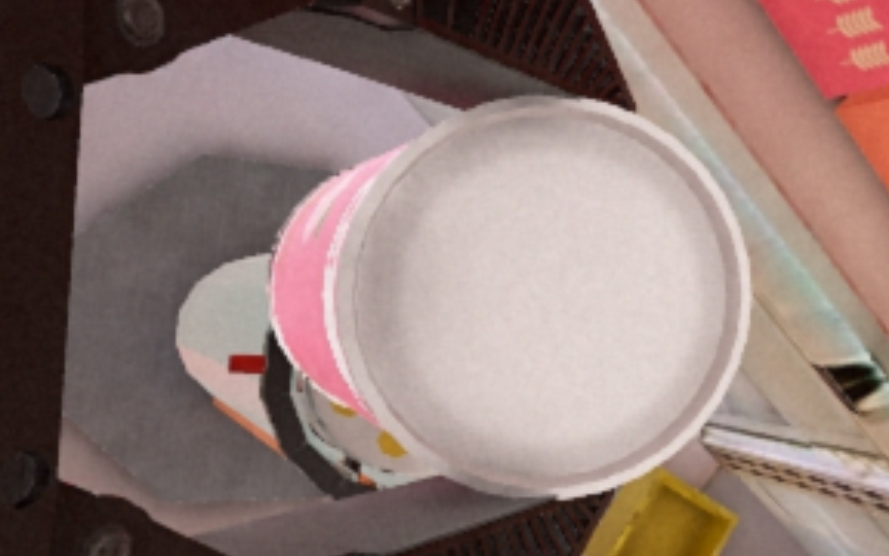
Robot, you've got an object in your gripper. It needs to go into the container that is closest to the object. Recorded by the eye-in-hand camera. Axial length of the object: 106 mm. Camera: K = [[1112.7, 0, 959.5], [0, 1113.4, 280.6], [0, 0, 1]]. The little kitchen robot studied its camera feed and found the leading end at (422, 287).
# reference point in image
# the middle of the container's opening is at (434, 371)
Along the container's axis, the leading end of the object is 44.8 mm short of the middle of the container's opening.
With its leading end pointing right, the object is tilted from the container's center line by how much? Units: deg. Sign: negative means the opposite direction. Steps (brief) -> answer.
Leading end at (422, 287)
50 mm back along its center line: (476, 291)
If it were straight, that would be at (490, 289)
The difference has a component of 13.9 px left
At about 5.39 px/mm, that's 13.9 / 5.39 = 2.6 mm
Its back end leans asin(2.6 / 50) = 3° that way, so its leading end points right
Final answer: 3
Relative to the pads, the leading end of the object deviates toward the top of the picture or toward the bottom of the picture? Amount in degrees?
0 degrees
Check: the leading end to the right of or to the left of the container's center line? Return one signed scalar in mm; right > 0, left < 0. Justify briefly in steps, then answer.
Leading end at (422, 287), container at (434, 371)
Gap along the axis ≈ 44.8 mm
Pushed straight in, it lands at (377, 286)
Its miss has a component of 56.7 px left
Scale that way ≈ 4.12 px/mm
Offset = 56.7 / 4.12 = 13.8 mm
Final answer: -13.8
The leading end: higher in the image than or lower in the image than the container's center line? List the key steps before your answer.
Leading end at (422, 287), container at (434, 371)
Gap along the axis ≈ 44.8 mm
Pushed straight in, it lands at (377, 286)
Its miss has a component of 86.5 px toward the top of the picture
Scale that way ≈ 3.79 px/mm
Offset = 86.5 / 3.79 = 22.8 mm
Final answer: Higher
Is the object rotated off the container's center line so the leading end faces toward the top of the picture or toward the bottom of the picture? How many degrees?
0 degrees
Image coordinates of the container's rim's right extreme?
(557, 365)
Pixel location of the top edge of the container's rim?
(433, 248)
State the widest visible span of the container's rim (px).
264
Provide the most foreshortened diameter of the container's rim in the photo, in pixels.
242
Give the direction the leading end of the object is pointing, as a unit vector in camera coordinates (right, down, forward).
[-0.60, -0.01, 0.80]
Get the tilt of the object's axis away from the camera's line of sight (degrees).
11
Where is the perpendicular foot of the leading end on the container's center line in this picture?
(485, 383)
